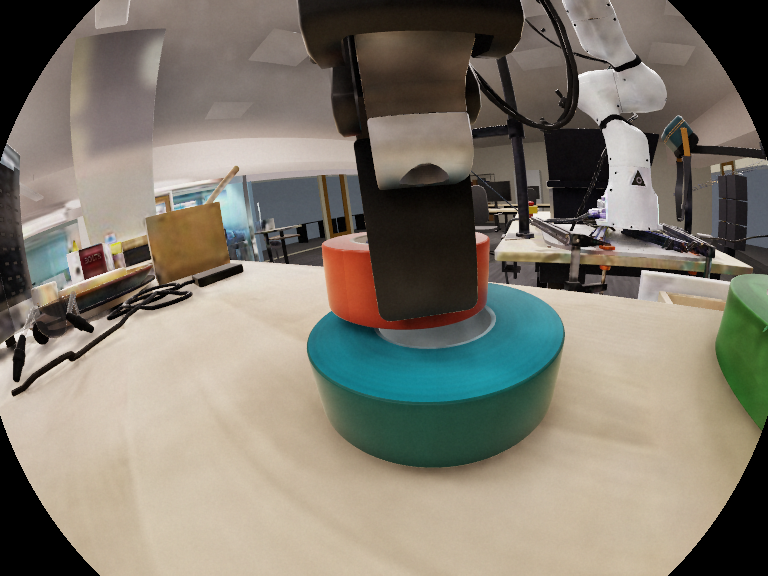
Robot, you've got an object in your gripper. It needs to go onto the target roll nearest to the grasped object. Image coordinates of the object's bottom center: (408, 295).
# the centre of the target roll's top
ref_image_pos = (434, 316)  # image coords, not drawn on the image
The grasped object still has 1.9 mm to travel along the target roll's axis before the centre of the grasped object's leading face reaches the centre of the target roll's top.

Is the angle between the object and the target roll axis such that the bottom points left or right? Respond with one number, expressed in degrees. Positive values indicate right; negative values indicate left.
-3.7
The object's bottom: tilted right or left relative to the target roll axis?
left
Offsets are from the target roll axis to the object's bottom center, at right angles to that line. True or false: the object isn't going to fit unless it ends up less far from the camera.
True
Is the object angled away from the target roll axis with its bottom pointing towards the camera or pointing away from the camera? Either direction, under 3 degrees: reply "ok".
ok
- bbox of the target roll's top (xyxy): [305, 280, 565, 401]
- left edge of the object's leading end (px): (331, 297)
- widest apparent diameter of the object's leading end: 158 px
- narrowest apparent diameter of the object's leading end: 55 px
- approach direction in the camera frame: [0.12, 0.95, 0.29]
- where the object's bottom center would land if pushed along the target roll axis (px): (409, 300)
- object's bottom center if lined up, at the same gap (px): (434, 310)
